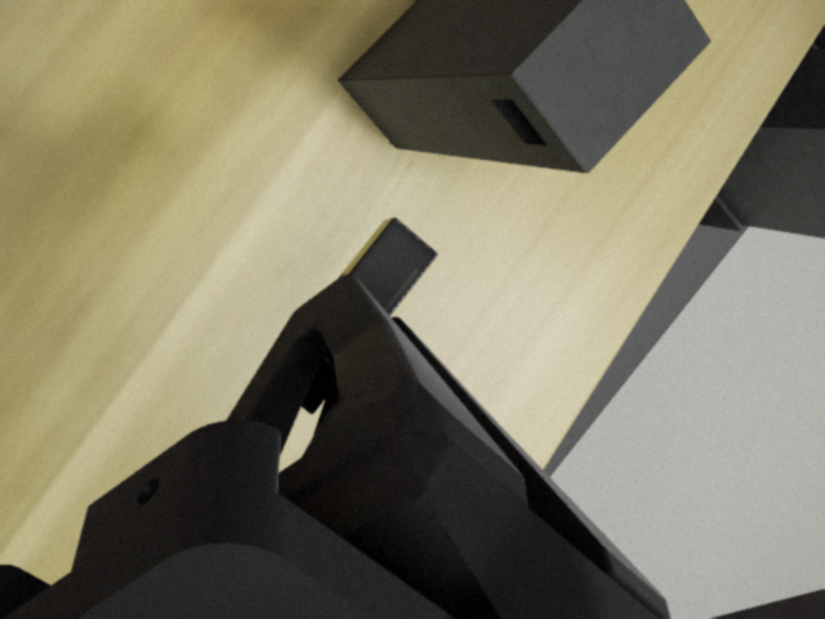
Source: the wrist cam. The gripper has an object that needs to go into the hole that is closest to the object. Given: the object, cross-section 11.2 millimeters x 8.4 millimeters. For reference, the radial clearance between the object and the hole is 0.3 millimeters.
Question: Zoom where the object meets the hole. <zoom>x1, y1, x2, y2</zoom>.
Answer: <zoom>300, 70, 570, 340</zoom>
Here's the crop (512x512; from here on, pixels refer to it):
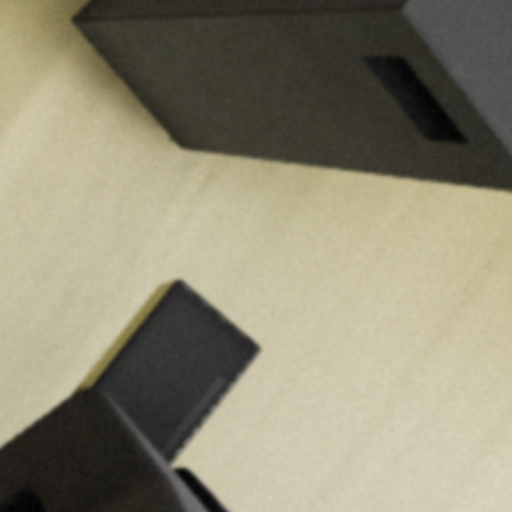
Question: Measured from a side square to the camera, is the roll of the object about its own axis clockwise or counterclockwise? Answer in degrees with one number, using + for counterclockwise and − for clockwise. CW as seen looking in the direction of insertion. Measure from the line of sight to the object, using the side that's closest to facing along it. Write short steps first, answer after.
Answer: Across its leading end, its midline runs from x=169, y=279 to x=252, y=349
Square to the camera, that would run from x=168, y=280 to x=254, y=349
So it's rolled about 10° clockwise
Answer: -10
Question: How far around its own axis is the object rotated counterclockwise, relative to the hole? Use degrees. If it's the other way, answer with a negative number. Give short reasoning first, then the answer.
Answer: Across its leading end, its midline runs from x=169, y=279 to x=252, y=349
Matched to the hole, that would run from x=173, y=279 to x=248, y=349
So it's rolled about 13° counterclockwise
Answer: 13
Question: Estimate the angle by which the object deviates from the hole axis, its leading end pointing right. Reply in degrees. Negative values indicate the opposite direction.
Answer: -5
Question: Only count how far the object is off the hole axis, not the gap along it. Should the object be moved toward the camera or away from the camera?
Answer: toward the camera
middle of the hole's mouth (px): x=414, y=99
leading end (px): x=211, y=314
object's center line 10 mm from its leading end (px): x=151, y=391
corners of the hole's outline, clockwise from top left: x=360, y=56, x=402, y=56, x=470, y=144, x=426, y=140
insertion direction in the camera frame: [0.68, -0.72, 0.14]
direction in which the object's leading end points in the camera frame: [0.61, -0.78, 0.14]
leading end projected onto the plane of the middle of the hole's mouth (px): x=410, y=107
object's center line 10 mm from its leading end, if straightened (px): x=144, y=385
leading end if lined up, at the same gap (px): x=213, y=309
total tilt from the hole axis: 5 degrees
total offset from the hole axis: 2.7 mm
